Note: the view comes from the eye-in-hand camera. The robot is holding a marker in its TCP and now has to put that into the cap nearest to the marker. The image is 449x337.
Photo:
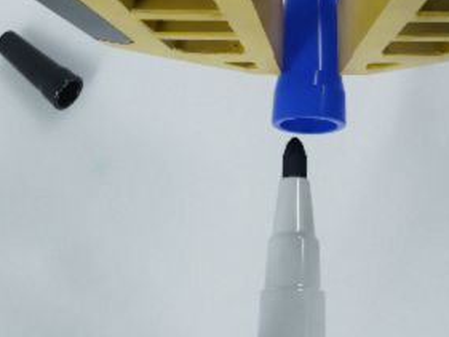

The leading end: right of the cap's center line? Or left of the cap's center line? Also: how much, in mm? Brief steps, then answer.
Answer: Leading end at (294, 137), cap at (308, 126)
Gap along the axis ≈ 1.7 mm
Pushed straight in, it lands at (295, 128)
Its miss has a component of 13.5 px left
Scale that way ≈ 5.38 px/mm
Offset = 13.5 / 5.38 = 2.5 mm
Answer: left, 2.5 mm

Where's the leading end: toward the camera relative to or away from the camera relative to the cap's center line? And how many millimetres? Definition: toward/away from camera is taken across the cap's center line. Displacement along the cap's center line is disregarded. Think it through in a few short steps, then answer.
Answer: Leading end at (294, 137), cap at (308, 126)
Gap along the axis ≈ 1.7 mm
Pushed straight in, it lands at (295, 128)
Its miss has a component of 3.0 px away from the camera
Scale that way ≈ 1.32 px/mm
Offset = 3.0 / 1.32 = 2.3 mm
Answer: away, 2.3 mm

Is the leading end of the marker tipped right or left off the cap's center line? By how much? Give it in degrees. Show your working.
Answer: Leading end at (294, 137)
30 mm back along its center line: (292, 297)
If it were straight, that would be at (288, 298)
The difference has a component of 3.6 px right
At about 5.79 px/mm, that's 3.6 / 5.79 = 0.6 mm
Its tail end leans asin(0.6 / 30) = 1° that way, so its leading end points left
Answer: left, 1°

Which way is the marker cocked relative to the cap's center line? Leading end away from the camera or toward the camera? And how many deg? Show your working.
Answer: If it were straight, the marker would be seen about 77° from end-on
It's seen about 68° from end-on
Its tail end leans 77 - 68 = 9° toward the camera, so its leading end points away from the camera
Answer: away, 9°

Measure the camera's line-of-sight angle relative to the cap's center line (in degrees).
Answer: 76°

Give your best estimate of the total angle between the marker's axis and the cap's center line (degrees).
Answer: 9°
